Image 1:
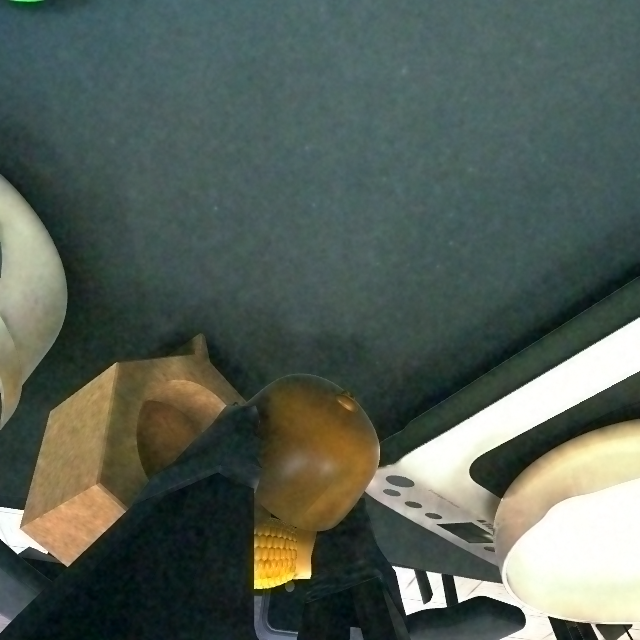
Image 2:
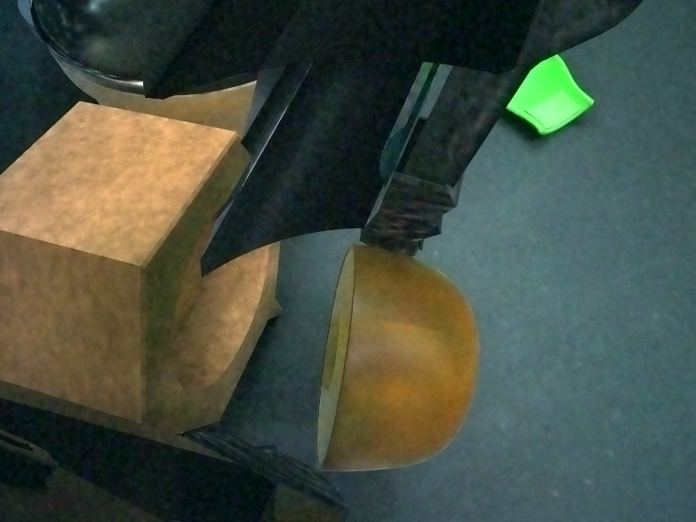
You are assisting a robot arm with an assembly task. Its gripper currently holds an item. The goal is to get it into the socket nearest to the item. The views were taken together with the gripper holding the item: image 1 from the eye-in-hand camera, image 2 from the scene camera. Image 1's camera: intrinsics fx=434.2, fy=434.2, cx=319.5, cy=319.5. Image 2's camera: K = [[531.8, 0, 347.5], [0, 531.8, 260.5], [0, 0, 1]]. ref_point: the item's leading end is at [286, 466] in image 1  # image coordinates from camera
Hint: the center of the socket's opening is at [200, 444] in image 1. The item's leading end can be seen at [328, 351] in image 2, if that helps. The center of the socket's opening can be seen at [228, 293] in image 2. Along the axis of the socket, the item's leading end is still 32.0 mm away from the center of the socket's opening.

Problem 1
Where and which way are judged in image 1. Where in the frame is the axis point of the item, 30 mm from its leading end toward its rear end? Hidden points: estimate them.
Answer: [350, 401]
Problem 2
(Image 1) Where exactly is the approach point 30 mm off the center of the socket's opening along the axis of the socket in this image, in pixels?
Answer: [262, 410]
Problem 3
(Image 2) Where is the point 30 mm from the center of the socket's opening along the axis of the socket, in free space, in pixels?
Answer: [341, 322]
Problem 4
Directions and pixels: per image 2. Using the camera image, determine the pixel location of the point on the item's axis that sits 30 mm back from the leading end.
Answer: [468, 372]
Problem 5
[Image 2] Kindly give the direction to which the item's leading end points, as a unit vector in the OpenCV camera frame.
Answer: [-0.98, -0.16, -0.10]
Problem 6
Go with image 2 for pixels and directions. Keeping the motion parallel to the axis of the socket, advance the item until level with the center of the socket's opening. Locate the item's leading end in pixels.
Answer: [188, 313]
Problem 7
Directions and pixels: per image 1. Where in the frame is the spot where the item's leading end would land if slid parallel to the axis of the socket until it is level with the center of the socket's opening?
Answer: [214, 499]
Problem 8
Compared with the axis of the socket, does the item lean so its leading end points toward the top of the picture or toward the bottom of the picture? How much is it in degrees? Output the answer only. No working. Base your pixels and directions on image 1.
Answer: down, 17°
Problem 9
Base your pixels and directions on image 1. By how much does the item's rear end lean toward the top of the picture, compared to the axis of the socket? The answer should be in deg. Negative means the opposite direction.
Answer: 17
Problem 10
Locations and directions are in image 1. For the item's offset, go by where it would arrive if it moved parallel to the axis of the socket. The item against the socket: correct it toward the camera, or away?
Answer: away
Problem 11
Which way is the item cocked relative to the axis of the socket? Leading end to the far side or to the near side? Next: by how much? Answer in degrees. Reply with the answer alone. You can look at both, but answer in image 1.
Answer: near side, 3°
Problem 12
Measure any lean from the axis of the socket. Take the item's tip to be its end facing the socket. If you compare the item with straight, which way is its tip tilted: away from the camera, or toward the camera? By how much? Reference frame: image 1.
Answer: Toward the camera, 3 degrees
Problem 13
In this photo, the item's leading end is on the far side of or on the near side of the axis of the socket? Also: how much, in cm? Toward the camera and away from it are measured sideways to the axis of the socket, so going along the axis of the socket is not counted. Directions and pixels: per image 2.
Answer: near side, 1.8 cm
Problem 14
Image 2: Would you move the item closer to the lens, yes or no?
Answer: No
